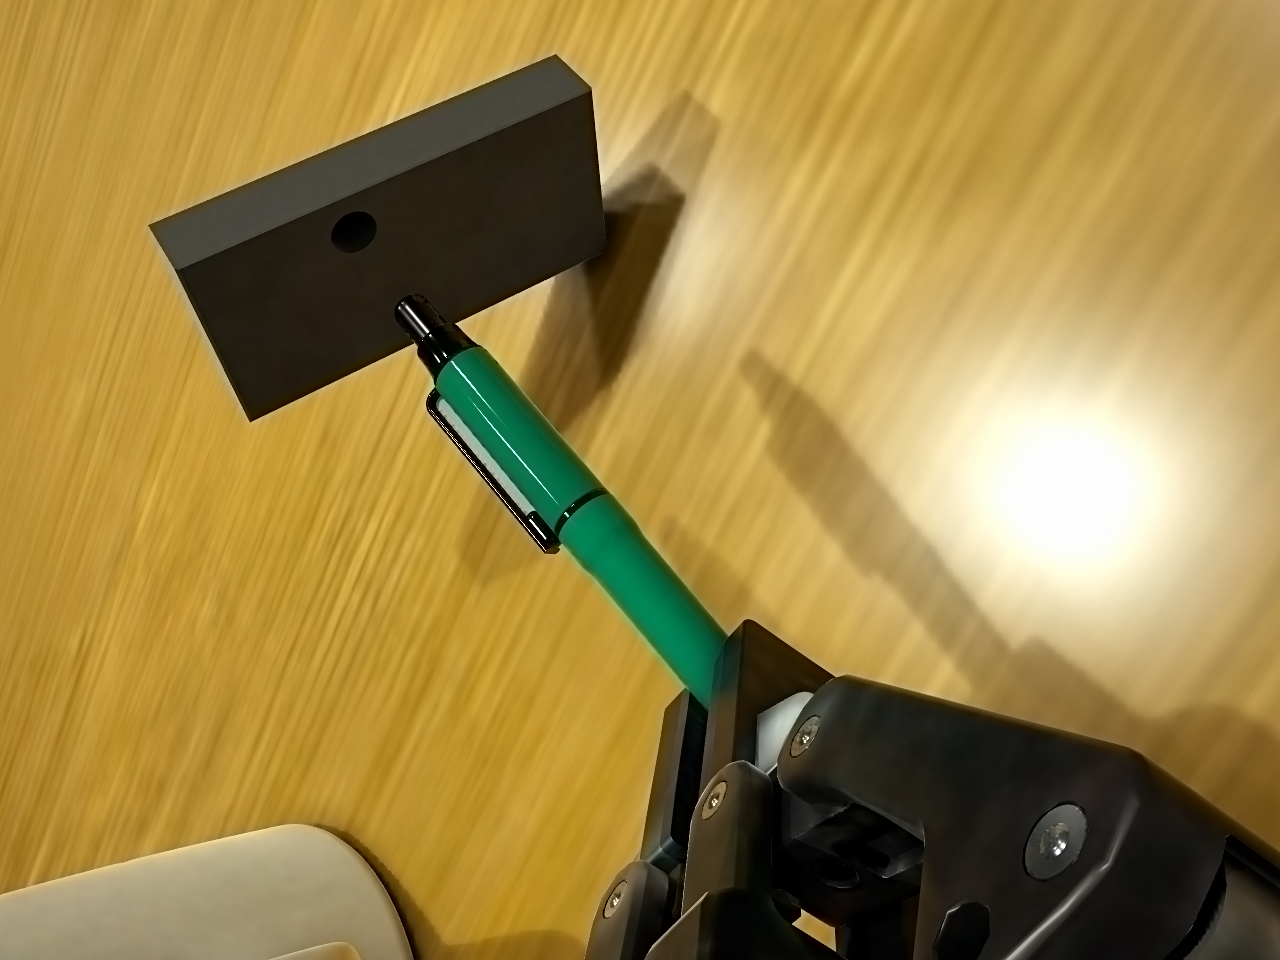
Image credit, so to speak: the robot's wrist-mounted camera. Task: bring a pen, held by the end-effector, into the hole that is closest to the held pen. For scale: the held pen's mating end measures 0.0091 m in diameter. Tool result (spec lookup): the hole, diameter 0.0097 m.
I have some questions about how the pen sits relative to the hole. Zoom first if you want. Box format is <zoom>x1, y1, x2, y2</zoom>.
<zoom>210, 140, 510, 440</zoom>
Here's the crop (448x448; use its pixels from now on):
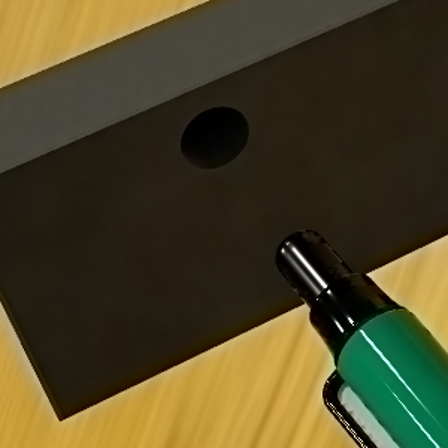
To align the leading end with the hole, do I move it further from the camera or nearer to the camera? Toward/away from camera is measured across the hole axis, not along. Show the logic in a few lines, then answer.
Leading end at [292, 244], hole at [215, 138]
Gap along the axis ≈ 29.8 mm
Pushed straight in, it lands at [191, 110]
Its miss has a component of 36.4 px nearer to the camera
Scale that way ≈ 6.01 px/mm
Offset = 36.4 / 6.01 = 6.1 mm
=> further
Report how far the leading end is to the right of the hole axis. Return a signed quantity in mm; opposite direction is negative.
-0.3
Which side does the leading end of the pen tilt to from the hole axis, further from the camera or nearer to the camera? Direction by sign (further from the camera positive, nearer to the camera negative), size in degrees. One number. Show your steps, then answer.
Leading end at [292, 244]
20 mm back along its center line: [385, 354]
If it were straight, that would be at [369, 345]
The difference has a component of 18.9 px further from the camera
At about 5.61 px/mm, that's 18.9 / 5.61 = 3.4 mm
Its rear end leans asin(3.4 / 20) = 10° that way, so its leading end points nearer to the camera
=> -10
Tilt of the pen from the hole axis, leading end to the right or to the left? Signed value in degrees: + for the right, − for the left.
-3
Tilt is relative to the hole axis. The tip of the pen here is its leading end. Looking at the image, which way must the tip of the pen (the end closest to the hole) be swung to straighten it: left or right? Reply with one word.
right
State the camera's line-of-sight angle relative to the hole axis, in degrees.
42 deg
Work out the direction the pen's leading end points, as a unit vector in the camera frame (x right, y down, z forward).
[-0.62, -0.70, 0.36]
